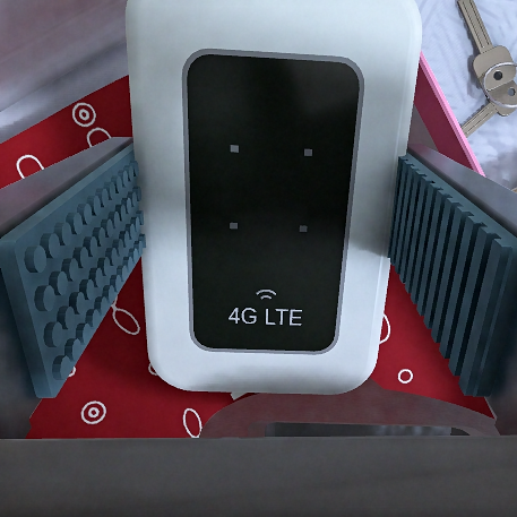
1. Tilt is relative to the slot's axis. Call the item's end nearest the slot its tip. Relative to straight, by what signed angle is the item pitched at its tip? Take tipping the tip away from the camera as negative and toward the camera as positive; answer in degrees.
-16°
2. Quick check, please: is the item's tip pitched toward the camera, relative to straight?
No
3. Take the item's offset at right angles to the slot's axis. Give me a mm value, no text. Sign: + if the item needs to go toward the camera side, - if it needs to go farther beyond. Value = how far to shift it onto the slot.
-3.3
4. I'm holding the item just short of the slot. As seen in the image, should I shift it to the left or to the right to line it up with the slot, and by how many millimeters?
To the right, 29.7 mm
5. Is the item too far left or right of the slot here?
left
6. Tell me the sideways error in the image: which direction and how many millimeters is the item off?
Left, 29.7 mm
